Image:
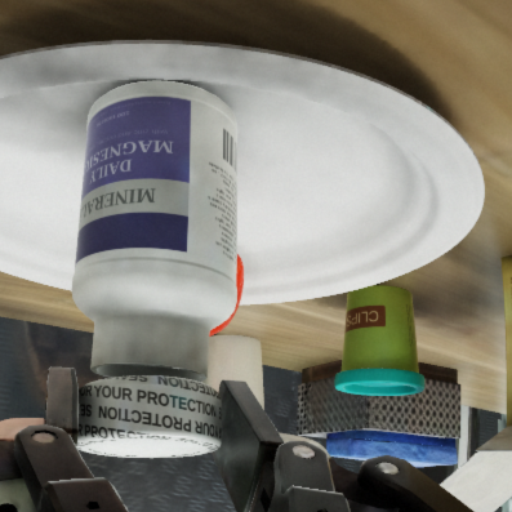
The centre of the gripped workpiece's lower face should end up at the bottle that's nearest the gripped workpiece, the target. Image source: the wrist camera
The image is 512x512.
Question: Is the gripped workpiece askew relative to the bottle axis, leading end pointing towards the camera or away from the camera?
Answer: Away

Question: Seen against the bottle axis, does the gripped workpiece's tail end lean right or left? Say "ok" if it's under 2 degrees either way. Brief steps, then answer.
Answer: Leading end at (147,392)
10 mm back along its center line: (146,429)
If it were straight, that would be at (143,429)
The difference has a component of 2.7 px right
At about 3.75 px/mm, that's 2.7 / 3.75 = 0.7 mm
Its tail end leans asin(0.7 / 10) = 4° that way, so its leading end points left
Answer: Right

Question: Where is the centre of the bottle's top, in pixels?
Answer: (148,374)

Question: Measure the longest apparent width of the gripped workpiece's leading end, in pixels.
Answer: 144 px

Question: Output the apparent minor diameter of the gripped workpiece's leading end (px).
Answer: 34 px

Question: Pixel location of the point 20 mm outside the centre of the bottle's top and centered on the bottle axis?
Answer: (142,447)

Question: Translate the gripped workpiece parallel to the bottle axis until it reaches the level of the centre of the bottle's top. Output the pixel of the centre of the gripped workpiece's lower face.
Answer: (148,373)

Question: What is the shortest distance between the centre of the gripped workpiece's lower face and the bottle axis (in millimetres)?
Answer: 2.4 mm
